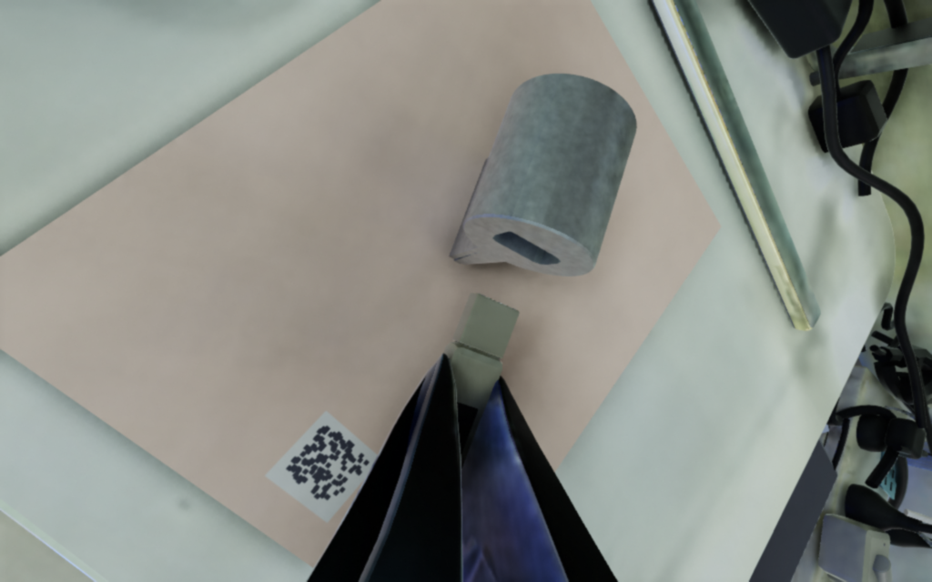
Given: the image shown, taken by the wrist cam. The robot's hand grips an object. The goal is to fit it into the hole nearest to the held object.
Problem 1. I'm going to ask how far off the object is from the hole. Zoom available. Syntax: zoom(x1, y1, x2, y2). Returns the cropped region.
zoom(340, 150, 660, 470)
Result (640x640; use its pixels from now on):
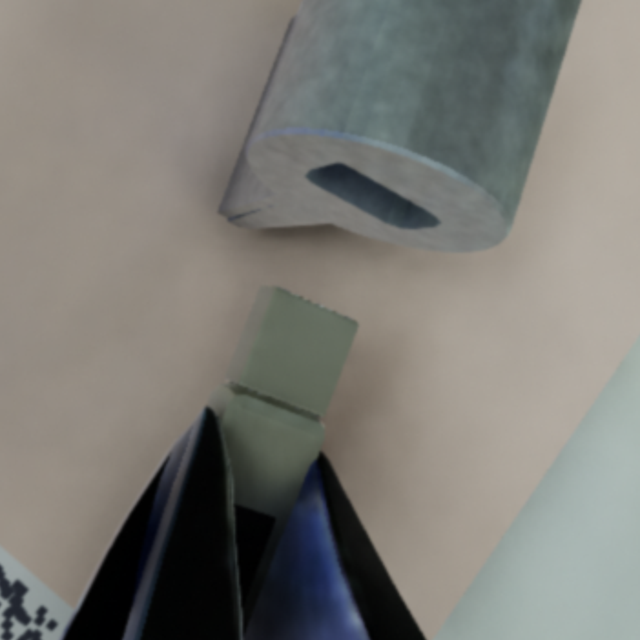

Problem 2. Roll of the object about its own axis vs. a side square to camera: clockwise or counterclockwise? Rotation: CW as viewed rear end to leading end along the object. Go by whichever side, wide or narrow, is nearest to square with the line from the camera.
Clockwise

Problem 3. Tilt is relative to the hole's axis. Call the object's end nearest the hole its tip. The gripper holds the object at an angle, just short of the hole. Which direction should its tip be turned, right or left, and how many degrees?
Left, 2 degrees

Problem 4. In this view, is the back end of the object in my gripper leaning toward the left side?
Yes

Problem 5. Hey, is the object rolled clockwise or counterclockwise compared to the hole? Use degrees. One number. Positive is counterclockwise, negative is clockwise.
2

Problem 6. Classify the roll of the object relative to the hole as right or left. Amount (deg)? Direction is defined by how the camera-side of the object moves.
Left, 2 degrees

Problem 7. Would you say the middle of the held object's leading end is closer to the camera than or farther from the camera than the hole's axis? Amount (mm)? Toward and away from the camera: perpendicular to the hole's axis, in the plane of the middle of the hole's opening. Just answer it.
Closer, 3 mm

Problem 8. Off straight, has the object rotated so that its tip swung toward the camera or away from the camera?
Toward the camera

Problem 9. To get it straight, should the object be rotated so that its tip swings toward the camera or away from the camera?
Away from the camera

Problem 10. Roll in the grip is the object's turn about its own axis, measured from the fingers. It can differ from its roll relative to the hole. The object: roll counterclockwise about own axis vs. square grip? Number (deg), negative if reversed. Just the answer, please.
-1
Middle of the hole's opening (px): (372, 199)
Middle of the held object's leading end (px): (310, 302)
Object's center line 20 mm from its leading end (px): (248, 464)
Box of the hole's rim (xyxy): [306, 162, 441, 229]
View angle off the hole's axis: 71 degrees
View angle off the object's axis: 84 degrees
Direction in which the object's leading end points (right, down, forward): [0.36, -0.93, 0.10]
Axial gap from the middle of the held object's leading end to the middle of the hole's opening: 16 mm
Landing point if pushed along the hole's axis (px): (352, 183)
